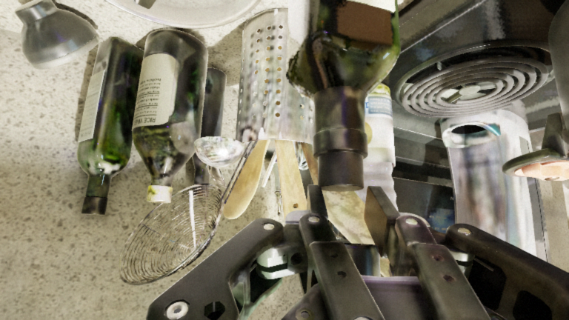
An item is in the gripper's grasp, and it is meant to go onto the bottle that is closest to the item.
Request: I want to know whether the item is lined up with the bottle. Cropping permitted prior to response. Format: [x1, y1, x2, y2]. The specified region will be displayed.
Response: [290, 180, 400, 290]
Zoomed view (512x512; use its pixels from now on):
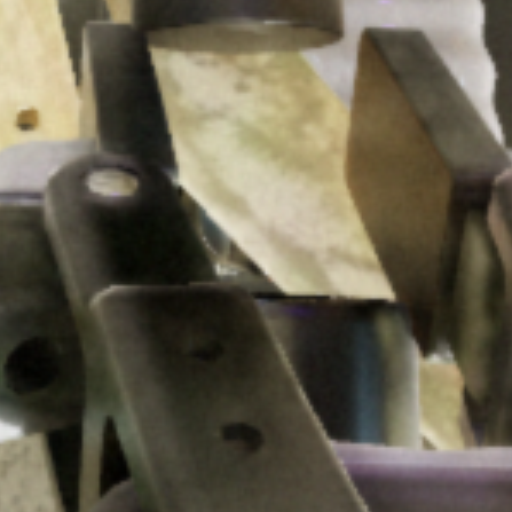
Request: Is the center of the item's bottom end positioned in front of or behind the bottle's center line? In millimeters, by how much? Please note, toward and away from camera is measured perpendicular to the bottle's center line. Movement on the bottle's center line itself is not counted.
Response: Can't tell exactly from this view: probably between 14.0 mm in front and 2.0 mm in front. A closer look or another angle would help.
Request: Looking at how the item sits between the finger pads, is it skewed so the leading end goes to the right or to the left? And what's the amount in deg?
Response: Unclear from this view: probably between 5° left and 23° right. I'd look again from closer, or from another side.
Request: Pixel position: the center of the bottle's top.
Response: (236, 40)
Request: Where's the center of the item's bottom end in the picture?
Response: (269, 295)
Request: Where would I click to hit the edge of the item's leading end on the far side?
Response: (268, 292)
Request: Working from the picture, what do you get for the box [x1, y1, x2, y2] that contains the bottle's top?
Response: [132, 22, 344, 54]
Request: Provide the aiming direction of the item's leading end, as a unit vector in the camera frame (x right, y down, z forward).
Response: [0.03, -0.97, 0.24]
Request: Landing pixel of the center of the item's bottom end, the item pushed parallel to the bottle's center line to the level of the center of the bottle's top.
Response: (263, 33)
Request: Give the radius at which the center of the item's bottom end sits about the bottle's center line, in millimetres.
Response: 5.6 mm
